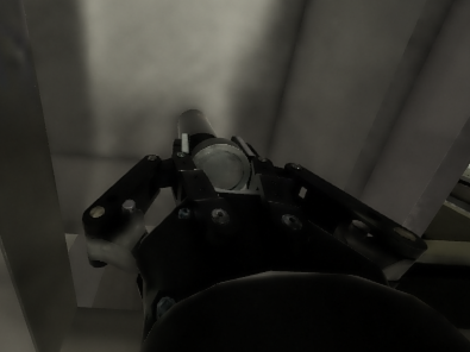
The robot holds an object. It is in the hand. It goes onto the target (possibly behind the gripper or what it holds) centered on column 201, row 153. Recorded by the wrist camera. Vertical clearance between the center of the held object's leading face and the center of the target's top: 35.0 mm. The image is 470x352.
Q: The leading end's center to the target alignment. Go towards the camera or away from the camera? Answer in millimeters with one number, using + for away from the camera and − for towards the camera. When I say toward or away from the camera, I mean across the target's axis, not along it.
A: 7.1
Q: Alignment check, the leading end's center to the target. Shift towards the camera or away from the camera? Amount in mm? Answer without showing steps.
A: Away, 7.1 mm
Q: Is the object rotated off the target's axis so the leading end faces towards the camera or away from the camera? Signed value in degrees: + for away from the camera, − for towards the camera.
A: 3.3
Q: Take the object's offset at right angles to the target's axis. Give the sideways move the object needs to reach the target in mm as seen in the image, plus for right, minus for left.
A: -8.6 mm
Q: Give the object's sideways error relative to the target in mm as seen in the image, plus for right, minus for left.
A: +8.6 mm
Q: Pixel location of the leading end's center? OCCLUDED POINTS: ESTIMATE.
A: [215, 163]
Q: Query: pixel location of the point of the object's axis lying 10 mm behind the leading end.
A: [218, 170]
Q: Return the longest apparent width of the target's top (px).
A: 44 px
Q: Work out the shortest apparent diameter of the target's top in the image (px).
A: 39 px
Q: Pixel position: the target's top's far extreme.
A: [207, 170]
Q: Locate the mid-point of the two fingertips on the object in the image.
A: [209, 143]
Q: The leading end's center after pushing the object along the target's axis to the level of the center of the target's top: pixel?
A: [208, 143]
